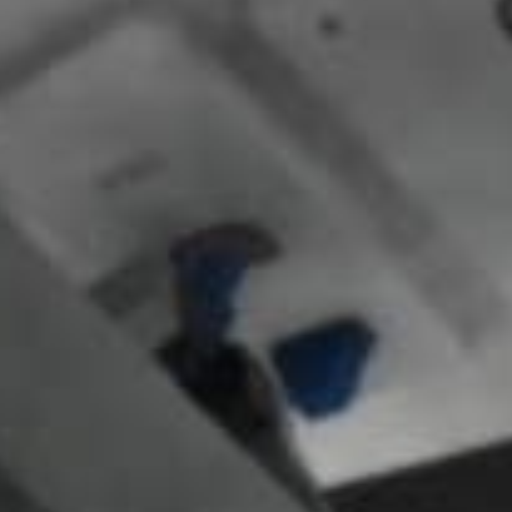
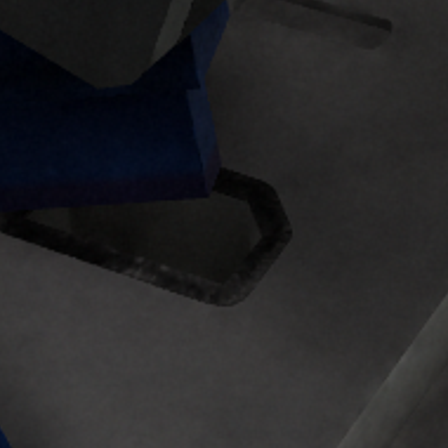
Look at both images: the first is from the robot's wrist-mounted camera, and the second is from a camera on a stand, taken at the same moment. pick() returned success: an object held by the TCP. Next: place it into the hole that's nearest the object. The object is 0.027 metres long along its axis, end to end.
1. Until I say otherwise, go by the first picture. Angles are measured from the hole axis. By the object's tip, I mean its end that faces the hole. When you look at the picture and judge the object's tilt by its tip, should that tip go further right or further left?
The tip should go further left.

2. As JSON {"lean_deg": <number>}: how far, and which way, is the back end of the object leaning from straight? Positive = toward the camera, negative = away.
{"lean_deg": -2}

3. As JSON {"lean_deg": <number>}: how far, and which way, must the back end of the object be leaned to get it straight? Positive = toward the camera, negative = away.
{"lean_deg": 2}

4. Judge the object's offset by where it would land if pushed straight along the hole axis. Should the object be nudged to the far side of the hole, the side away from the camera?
No

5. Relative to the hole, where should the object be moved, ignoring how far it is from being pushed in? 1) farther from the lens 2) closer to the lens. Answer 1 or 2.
2

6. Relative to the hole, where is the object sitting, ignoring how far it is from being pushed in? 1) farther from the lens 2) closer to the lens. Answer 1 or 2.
1

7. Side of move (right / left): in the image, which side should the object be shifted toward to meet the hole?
Right

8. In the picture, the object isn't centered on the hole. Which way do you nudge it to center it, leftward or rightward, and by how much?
Rightward, 2.2 mm
